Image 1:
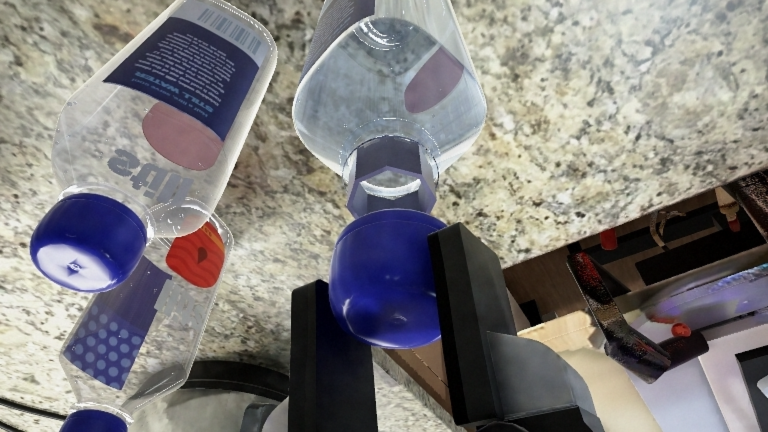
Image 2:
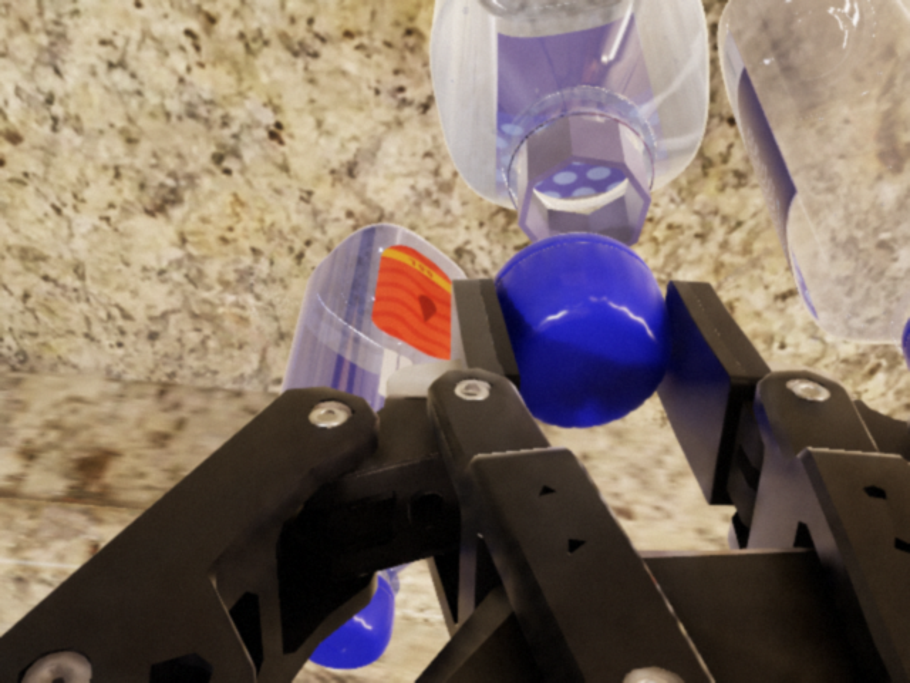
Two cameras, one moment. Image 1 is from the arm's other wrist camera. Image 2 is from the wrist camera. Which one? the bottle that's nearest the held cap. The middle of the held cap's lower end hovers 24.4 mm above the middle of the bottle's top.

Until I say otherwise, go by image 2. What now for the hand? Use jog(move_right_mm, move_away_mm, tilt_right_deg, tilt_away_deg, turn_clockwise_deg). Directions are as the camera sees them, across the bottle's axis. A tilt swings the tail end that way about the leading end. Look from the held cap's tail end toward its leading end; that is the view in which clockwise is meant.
jog(4.3, -2.4, -5, 3, 0)
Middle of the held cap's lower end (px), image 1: [397, 249]
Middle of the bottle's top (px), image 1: [391, 203]
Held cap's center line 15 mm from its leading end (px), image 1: [397, 300]
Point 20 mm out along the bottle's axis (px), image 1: [392, 251]
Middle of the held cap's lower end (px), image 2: [569, 301]
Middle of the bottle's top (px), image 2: [583, 213]
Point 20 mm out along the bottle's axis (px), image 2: [590, 274]
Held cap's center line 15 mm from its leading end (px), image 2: [581, 352]
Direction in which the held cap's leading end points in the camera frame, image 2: [-0.05, -0.61, 0.79]
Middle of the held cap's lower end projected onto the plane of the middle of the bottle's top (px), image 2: [563, 225]
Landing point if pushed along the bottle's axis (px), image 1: [395, 190]
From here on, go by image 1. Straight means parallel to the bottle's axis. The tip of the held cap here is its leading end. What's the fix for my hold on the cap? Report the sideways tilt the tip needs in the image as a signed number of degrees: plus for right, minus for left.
-1.9°
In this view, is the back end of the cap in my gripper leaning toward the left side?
Yes
